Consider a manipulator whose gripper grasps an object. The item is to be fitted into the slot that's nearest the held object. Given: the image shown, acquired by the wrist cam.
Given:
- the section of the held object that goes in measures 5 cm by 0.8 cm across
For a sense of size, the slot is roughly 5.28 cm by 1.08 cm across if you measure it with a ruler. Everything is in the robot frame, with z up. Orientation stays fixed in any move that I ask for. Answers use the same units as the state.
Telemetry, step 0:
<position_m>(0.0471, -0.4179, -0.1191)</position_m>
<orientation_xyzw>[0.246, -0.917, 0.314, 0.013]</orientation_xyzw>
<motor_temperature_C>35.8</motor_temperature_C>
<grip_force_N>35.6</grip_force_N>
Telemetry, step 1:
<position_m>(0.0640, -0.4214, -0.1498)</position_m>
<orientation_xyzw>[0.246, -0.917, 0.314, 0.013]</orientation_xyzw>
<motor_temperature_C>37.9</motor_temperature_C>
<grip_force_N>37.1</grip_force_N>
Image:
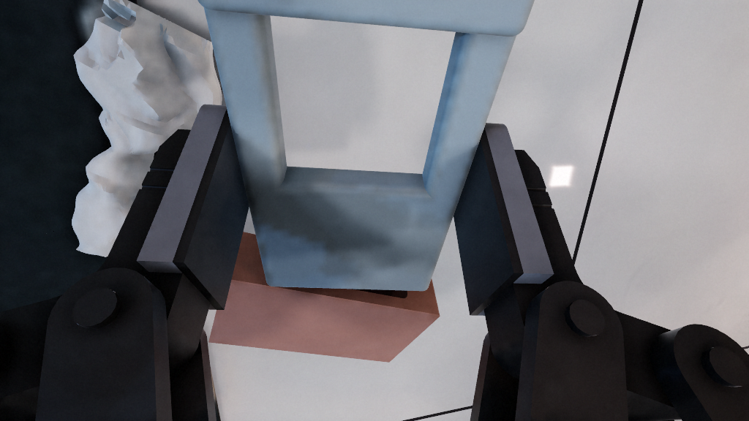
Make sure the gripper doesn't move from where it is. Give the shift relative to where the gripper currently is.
(0.0000, 0.0000, 0.0000)

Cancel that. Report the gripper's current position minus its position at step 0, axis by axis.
(0.0169, -0.0035, -0.0307)
